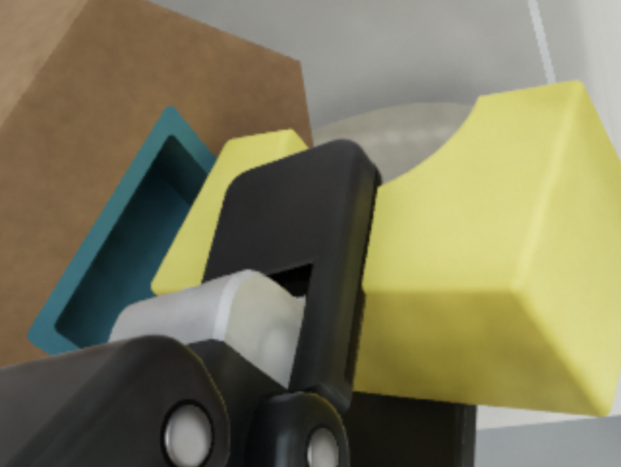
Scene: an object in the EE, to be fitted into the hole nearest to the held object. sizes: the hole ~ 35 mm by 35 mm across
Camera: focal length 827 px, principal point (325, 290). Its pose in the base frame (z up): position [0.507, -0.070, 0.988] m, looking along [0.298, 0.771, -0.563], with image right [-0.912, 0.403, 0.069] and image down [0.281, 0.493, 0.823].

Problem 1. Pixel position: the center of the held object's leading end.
(244, 264)
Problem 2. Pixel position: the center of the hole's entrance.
(178, 284)
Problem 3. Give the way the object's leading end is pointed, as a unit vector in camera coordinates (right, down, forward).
[-0.76, 0.00, 0.65]
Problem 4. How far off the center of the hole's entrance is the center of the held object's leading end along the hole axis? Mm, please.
6.7 mm
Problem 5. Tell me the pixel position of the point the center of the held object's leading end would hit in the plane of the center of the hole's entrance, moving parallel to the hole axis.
(215, 257)
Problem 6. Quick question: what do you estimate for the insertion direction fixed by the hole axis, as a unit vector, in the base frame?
[0.85, 0.00, -0.52]
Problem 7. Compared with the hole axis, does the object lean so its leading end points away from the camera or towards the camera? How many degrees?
away, 7.9°
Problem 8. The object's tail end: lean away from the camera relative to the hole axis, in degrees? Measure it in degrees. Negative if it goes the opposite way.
-7.9
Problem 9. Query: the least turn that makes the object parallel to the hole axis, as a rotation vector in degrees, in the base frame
[-6, 6, -9]
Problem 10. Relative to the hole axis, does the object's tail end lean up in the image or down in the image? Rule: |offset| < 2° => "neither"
up
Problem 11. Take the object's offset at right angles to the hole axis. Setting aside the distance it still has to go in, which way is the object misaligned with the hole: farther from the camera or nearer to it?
Farther
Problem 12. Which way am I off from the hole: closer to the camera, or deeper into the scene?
Deeper into the scene.
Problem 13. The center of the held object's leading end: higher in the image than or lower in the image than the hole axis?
higher
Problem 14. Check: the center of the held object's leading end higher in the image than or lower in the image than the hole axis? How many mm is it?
higher, 5.9 mm
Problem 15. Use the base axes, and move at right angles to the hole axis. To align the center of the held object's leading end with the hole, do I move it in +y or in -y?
-y
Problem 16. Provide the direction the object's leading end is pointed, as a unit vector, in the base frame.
[0.89, 0.19, -0.42]
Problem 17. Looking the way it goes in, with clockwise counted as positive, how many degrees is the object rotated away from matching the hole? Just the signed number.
+2.8
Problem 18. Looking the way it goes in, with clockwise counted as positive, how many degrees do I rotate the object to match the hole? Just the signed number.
-2.8
